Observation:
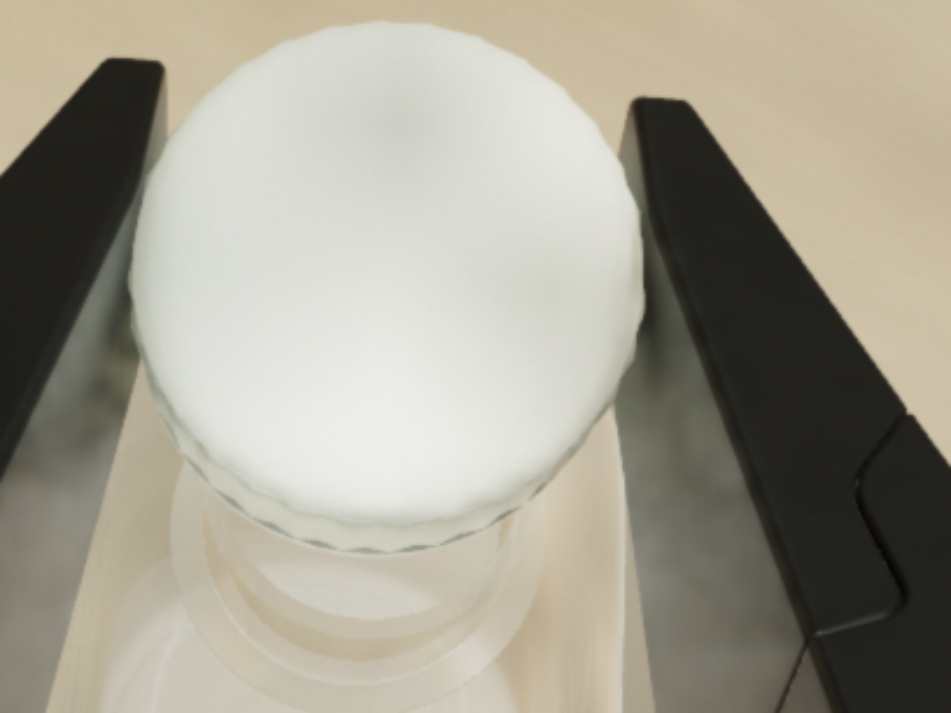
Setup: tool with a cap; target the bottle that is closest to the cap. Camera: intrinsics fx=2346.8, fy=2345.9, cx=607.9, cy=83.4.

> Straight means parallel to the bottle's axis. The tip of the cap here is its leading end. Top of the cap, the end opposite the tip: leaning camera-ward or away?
Camera-ward
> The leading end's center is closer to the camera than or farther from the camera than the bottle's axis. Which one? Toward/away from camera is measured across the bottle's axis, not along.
farther
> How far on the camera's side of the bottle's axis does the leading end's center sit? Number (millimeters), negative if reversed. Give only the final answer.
-7.2
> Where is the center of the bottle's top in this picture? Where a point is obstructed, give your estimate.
(373, 466)
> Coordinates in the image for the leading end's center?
(379, 320)
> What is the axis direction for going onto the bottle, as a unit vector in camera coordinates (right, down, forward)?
[-0.15, 0.39, 0.91]
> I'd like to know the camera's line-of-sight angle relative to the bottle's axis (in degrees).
14.2
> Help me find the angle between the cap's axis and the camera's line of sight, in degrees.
11.0
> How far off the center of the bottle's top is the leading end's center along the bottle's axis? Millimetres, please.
Unclear from nearly end-on: roughly 2 to 20 mm. A side view would help.
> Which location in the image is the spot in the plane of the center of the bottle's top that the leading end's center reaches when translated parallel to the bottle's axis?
(370, 368)
